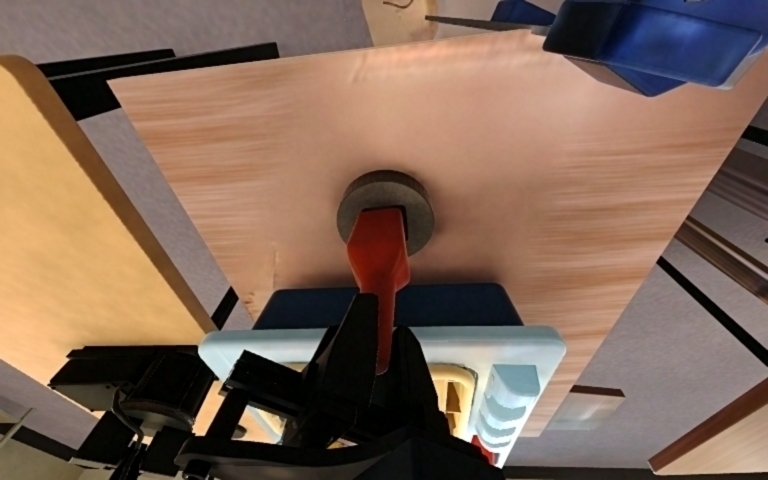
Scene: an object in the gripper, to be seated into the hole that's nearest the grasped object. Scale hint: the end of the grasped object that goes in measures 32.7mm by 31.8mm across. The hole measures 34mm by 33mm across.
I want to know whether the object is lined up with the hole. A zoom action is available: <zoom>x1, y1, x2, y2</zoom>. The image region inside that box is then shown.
<zoom>290, 180, 450, 340</zoom>
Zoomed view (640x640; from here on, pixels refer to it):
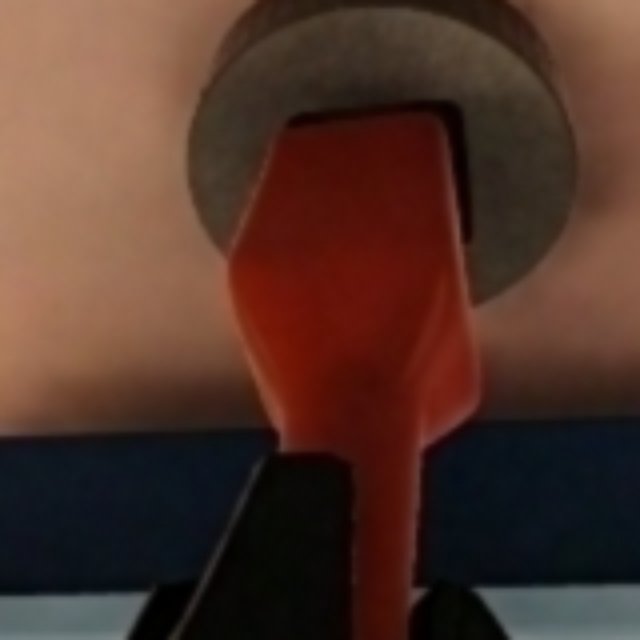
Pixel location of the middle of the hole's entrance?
[380, 182]
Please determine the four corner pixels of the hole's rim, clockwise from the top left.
[279, 112], [462, 97], [475, 247], [308, 259]
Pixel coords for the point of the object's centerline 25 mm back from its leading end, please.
[361, 278]
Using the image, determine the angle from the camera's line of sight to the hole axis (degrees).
34.9
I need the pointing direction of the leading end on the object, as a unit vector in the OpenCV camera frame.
[0.03, -0.56, 0.83]
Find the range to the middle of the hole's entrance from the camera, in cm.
21.2 cm
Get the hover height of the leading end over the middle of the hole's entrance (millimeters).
9
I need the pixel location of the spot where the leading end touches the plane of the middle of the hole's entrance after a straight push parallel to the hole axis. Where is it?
[369, 169]
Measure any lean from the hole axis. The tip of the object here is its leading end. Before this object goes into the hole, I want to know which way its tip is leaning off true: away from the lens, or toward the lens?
Away from the lens
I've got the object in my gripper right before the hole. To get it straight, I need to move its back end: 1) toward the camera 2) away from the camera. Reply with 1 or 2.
2
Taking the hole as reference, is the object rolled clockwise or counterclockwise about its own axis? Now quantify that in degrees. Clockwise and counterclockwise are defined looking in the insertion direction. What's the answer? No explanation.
2.3° counterclockwise
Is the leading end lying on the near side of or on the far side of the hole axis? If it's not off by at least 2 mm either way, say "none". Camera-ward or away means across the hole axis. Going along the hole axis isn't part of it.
near side
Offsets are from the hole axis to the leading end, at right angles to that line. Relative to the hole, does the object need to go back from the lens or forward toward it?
Back from the lens, 3 mm.
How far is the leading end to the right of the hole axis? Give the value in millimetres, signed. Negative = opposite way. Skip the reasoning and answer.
-2
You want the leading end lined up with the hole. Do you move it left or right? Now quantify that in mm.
2 mm right
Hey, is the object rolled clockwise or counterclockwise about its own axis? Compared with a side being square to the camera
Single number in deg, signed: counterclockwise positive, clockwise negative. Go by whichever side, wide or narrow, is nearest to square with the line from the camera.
+12.8
